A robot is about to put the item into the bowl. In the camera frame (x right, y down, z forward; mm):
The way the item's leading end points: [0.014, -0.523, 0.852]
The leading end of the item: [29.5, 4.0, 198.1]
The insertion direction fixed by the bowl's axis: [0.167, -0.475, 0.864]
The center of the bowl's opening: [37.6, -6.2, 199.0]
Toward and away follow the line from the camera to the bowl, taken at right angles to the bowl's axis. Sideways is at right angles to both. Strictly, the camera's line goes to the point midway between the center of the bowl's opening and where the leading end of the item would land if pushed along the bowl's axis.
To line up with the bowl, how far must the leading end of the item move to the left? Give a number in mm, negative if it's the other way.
-7.3
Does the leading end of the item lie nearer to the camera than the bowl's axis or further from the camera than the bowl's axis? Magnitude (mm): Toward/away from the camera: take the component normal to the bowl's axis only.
further, 8.2 mm
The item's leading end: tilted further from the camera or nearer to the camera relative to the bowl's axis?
nearer
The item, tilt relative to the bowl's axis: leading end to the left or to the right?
left
